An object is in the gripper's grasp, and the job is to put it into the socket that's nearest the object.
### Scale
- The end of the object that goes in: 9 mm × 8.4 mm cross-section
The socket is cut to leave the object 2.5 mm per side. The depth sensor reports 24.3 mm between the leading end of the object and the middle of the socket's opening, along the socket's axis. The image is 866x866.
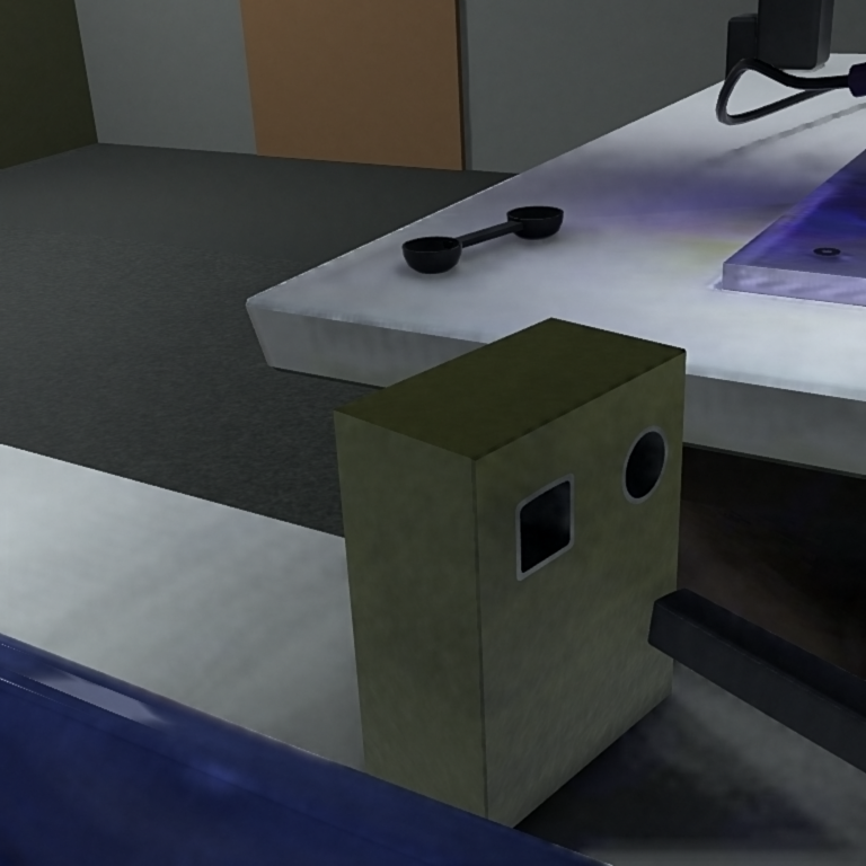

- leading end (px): (665, 614)
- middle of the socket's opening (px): (545, 525)
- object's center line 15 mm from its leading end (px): (741, 655)
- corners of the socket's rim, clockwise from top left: (519, 506), (570, 477), (570, 543), (521, 574)
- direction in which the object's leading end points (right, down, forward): [-0.65, -0.33, 0.68]
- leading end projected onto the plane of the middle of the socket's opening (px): (548, 566)

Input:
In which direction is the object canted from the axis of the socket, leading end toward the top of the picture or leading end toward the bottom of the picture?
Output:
up

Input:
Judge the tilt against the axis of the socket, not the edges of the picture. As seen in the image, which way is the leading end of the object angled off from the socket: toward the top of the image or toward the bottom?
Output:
top

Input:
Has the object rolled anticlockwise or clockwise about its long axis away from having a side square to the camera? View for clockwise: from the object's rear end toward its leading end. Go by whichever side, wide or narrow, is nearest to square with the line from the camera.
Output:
anticlockwise

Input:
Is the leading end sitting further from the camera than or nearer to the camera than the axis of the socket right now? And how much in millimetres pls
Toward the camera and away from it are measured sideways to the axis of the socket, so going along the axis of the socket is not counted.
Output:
5 mm further

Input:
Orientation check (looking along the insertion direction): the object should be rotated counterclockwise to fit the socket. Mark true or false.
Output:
True

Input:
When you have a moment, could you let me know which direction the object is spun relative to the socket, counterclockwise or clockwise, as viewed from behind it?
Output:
Clockwise

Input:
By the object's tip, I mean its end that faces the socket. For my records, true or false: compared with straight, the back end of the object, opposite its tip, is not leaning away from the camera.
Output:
True

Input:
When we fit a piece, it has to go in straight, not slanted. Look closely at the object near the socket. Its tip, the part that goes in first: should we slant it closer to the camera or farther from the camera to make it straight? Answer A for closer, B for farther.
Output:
A

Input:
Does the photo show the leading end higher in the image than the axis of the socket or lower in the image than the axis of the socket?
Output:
lower

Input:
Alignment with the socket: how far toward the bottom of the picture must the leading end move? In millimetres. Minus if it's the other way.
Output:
-7
